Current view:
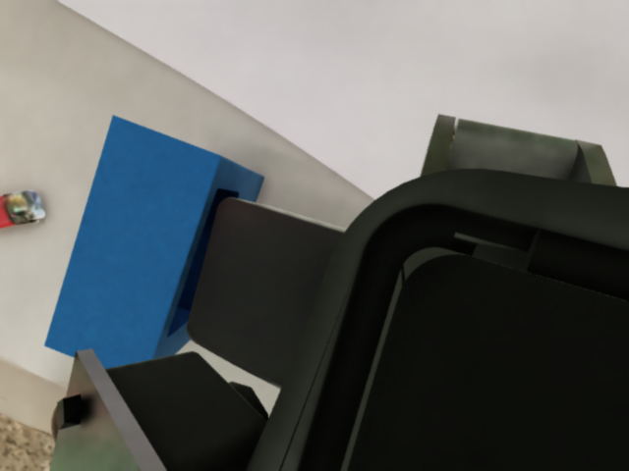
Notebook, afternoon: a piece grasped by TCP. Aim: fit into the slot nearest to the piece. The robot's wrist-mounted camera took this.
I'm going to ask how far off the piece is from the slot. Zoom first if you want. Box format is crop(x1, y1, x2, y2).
crop(100, 120, 370, 390)
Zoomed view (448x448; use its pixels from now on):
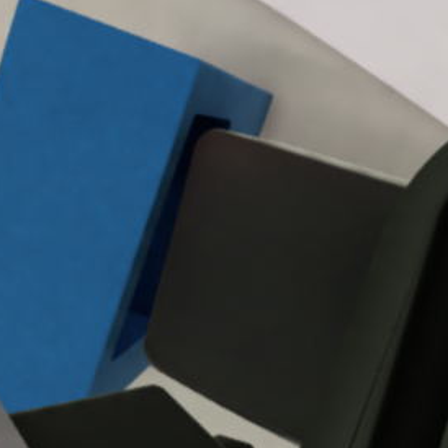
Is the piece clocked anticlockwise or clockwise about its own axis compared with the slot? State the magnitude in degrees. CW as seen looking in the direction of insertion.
0°
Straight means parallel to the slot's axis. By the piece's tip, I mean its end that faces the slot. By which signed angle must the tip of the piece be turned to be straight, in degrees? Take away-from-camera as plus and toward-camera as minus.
-19°
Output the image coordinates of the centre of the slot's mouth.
(176, 231)
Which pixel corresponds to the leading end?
(201, 240)
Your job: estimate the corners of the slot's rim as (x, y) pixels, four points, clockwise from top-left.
(194, 113), (232, 120), (162, 322), (109, 364)
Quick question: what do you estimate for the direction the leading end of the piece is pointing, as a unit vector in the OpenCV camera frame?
[-0.89, -0.29, 0.34]
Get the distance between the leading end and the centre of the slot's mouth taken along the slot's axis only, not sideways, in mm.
8.5 mm
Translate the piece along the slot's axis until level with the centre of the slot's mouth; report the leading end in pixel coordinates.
(176, 231)
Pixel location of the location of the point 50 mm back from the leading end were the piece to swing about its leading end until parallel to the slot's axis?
(348, 297)
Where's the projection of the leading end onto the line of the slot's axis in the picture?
(201, 241)
